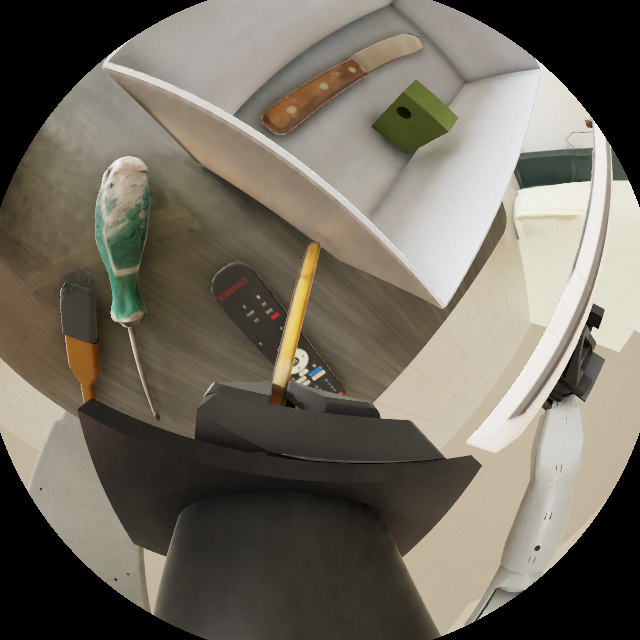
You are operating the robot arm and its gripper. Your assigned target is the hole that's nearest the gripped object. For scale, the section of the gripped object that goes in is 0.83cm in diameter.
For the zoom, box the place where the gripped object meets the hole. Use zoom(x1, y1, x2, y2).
zoom(210, 40, 490, 320)
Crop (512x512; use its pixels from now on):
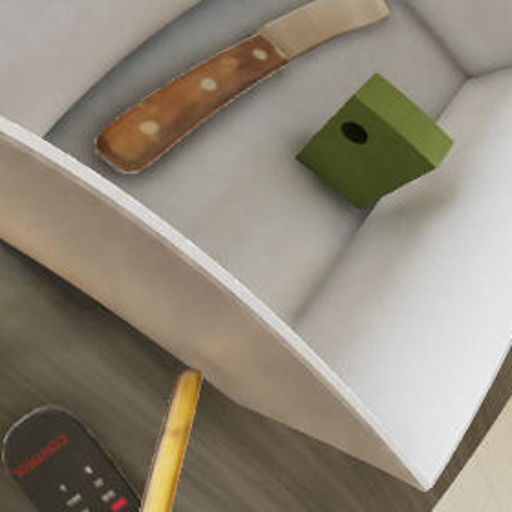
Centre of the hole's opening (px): (354, 133)
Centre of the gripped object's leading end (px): (191, 369)
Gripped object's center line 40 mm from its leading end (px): (159, 495)
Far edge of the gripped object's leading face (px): (190, 371)
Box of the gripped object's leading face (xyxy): [180, 365, 203, 373]
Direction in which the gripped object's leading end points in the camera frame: [0.25, -0.96, -0.11]
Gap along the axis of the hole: 113 mm
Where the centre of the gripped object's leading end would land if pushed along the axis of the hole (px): (362, 138)
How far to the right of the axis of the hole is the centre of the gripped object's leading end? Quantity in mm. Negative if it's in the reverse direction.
4
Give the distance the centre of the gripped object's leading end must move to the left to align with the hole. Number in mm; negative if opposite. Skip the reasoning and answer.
4
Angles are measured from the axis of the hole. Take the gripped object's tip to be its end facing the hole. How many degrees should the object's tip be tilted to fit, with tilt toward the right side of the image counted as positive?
18°
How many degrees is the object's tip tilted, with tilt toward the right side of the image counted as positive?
-18°
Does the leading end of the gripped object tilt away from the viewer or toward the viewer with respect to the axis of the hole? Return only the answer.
Away
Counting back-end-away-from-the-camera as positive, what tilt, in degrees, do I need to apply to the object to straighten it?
8 degrees
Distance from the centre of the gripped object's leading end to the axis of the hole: 4 mm
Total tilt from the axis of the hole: 19°
